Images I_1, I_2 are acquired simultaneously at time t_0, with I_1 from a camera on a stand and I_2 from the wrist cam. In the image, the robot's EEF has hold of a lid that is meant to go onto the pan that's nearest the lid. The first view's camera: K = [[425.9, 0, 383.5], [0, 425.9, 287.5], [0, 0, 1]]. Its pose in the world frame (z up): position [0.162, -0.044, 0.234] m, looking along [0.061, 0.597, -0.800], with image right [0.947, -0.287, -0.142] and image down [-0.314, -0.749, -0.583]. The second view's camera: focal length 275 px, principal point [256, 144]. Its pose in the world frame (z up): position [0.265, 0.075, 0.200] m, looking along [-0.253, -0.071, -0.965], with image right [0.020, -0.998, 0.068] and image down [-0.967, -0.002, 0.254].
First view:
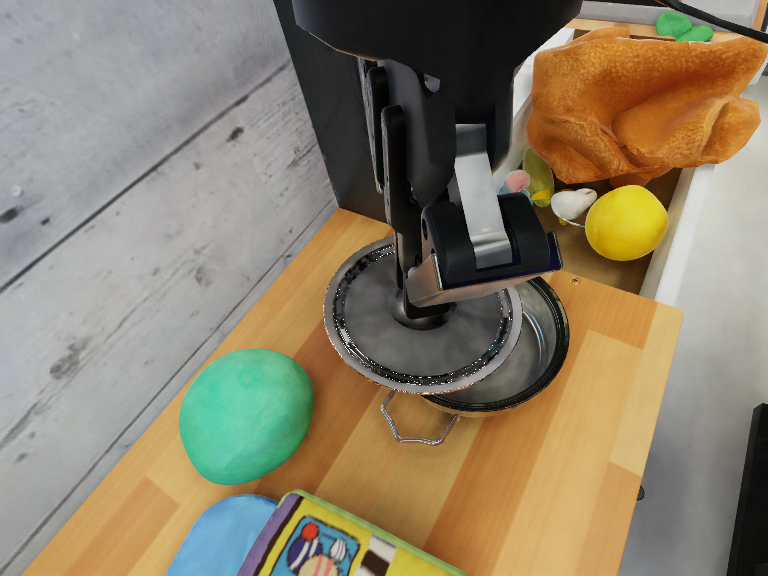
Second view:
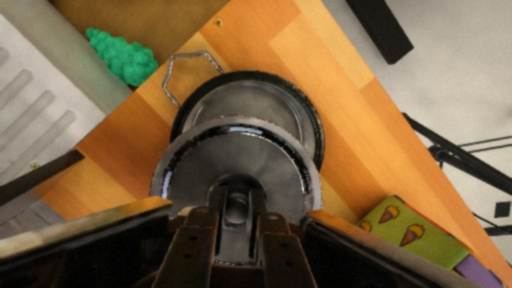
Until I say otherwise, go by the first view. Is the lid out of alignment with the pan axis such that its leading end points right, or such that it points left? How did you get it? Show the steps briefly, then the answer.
Leading end at [421, 306]
10 mm back along its center line: [422, 294]
If it were straight, that would be at [419, 295]
The difference has a component of 2.1 px right
At about 2.0 px/mm, that's 2.1 / 2.0 = 1.0 mm
Its rear end leans asin(1.0 / 10) = 6° that way, so its leading end points left
Answer: left
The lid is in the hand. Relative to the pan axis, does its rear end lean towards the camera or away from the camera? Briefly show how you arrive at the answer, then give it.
Leading end at [421, 306]
10 mm back along its center line: [422, 294]
If it were straight, that would be at [419, 295]
The difference has a component of 0.8 px away from the camera
At about 1.64 px/mm, that's 0.8 / 1.64 = 0.5 mm
Its rear end leans asin(0.5 / 10) = 3° that way, so its leading end points towards the camera
Answer: away
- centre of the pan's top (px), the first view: [471, 321]
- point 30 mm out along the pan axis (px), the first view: [473, 290]
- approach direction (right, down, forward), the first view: [0.14, 0.58, 0.80]
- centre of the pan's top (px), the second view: [248, 150]
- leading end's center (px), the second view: [237, 199]
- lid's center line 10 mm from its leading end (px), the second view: [237, 205]
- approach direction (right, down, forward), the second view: [-0.07, -0.25, 0.96]
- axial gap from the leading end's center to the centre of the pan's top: 19.5 mm
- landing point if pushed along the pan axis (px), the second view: [237, 186]
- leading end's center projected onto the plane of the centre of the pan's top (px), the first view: [423, 325]
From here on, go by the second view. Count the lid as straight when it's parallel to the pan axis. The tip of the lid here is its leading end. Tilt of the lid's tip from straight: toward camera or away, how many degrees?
Away, 7°
